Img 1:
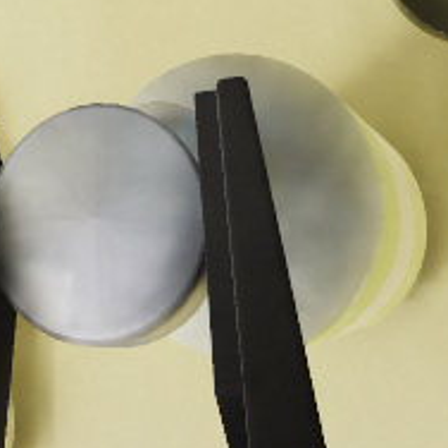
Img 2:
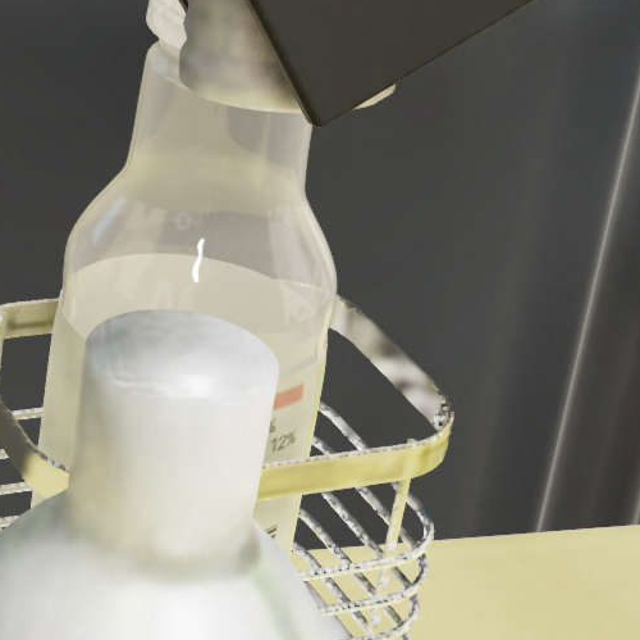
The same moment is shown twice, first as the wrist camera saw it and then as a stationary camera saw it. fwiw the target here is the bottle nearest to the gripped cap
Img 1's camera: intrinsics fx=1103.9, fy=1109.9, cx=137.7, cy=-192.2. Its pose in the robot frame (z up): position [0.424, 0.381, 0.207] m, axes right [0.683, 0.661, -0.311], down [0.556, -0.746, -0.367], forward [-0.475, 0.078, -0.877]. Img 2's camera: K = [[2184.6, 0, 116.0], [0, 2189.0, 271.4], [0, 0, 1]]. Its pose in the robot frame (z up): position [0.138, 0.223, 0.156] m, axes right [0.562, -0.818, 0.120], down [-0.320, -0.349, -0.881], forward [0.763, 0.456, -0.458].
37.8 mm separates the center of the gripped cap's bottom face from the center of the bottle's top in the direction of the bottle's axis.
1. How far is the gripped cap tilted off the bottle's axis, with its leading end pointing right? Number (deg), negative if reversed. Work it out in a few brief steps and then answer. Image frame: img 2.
Leading end at [286, 88]
10 mm back along its center line: [290, 15]
If it were straight, that would be at [297, 19]
The difference has a component of 7.9 px left
At about 7.58 px/mm, that's 7.9 / 7.58 = 1.0 mm
Its rear end leans asin(1.0 / 10) = 6° that way, so its leading end points right
So: 6
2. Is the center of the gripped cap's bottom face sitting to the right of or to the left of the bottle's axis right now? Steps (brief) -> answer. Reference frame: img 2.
Leading end at [286, 88], bottle at [182, 357]
Gap along the axis ≈ 37.8 mm
Pushed straight on, it lands at [244, 334]
Its miss has a component of 57.9 px right
Scale that way ≈ 7.15 px/mm
Offset = 57.9 / 7.15 = 8.1 mm
So: Right
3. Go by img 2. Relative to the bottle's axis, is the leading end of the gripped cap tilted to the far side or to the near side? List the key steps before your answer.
Leading end at [286, 88]
10 mm back along its center line: [290, 15]
If it were straight, that would be at [297, 19]
The difference has a component of 3.8 px to the far side
At about 2.62 px/mm, that's 3.8 / 2.62 = 1.5 mm
Its rear end leans asin(1.5 / 10) = 9° that way, so its leading end points to the near side
So: Near side
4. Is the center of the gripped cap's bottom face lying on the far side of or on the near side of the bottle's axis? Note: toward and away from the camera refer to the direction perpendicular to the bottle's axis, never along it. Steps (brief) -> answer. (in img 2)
Img 2: leading end at [286, 88], bottle at [182, 357]
Img 1: leading end at [123, 235], bottle at [156, 179]
Let g be the gap along the axis, d the offset away from img 2's camera, and s the offset to the right in img 2
s ≈ 8.1 mm
In img 2 it looks 37.6 mm out along the axis: 0.87 g + 0.49 d - 0.01 s = 37.6
In img 1 it looks 2.8 mm out along the axis: 0.3 g - 0.95 d + 0.04 s = 2.8
Solving: g = 38.0 mm, d = 9.4 mm
So: Far side
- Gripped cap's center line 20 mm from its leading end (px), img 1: [98, 220]
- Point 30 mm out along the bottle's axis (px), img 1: [98, 164]
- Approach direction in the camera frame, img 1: [0.31, 0.37, 0.88]
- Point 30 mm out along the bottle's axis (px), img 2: [212, 160]
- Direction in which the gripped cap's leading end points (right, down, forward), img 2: [-0.03, 0.95, 0.32]
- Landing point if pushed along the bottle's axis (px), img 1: [193, 241]
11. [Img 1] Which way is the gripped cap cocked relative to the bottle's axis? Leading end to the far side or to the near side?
Far side
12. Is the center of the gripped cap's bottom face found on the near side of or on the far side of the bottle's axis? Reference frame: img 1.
Near side
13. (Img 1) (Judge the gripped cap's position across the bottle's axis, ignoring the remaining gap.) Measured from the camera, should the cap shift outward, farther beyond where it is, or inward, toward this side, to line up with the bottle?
Outward
